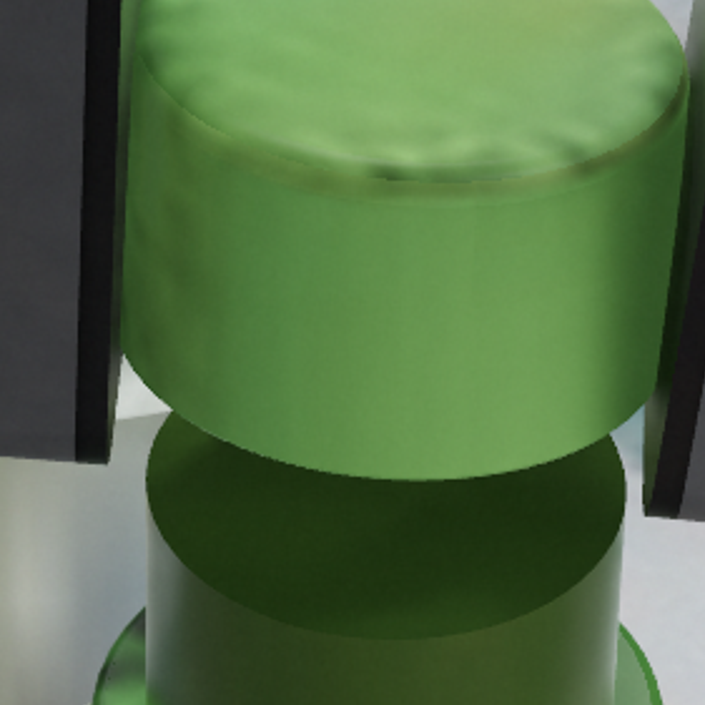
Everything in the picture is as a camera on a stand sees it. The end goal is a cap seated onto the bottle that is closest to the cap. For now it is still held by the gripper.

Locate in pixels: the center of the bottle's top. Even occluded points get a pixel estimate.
[388, 480]

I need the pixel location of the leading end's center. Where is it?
[394, 328]

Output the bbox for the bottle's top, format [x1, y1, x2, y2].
[145, 331, 626, 639]

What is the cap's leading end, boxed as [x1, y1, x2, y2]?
[114, 185, 667, 483]

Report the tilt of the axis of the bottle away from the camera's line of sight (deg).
50

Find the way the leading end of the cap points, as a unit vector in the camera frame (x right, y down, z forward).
[-0.15, 0.81, 0.57]

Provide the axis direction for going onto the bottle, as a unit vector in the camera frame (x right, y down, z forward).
[-0.14, 0.74, 0.66]

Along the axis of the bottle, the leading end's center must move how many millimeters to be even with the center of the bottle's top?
11 mm

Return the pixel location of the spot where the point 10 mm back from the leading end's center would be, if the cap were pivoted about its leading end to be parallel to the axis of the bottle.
[399, 178]

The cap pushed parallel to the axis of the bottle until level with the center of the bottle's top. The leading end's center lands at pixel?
[388, 481]

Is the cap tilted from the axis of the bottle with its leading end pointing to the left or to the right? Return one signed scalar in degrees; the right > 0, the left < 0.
-1

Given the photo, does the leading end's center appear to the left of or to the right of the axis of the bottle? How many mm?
0 mm

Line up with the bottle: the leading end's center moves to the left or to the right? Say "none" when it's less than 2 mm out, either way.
none

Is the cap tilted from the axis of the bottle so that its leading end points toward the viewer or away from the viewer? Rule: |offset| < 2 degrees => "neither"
Toward

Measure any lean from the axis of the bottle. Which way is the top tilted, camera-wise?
Away from the camera.
